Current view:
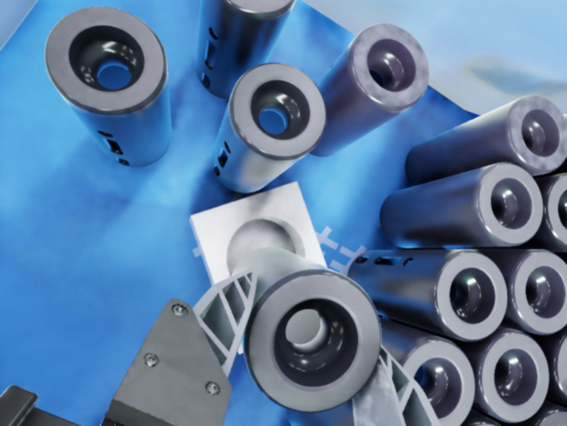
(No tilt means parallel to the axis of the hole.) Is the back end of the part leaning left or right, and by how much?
Left, 5°
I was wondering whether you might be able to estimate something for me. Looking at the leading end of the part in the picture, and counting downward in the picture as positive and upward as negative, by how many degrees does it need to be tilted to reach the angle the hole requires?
+5°
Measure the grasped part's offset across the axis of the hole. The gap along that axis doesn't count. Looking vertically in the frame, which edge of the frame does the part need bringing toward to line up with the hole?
The top edge
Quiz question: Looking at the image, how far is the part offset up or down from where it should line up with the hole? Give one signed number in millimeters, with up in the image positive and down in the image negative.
-19.0 mm
